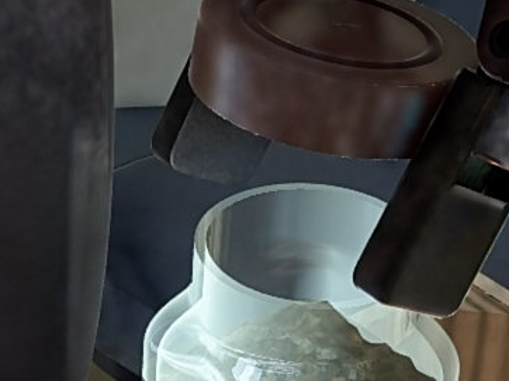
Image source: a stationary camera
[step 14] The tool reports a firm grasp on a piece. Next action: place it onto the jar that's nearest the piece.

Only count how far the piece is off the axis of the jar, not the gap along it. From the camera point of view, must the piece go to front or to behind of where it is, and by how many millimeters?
To behind, 5.6 mm

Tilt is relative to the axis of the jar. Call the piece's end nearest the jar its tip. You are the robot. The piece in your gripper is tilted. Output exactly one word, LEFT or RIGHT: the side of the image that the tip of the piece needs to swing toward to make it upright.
RIGHT

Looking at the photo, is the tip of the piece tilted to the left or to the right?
To the left.

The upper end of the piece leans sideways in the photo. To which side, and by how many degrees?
Right, 7°

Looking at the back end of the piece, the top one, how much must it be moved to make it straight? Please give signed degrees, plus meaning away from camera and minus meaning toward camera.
-8°
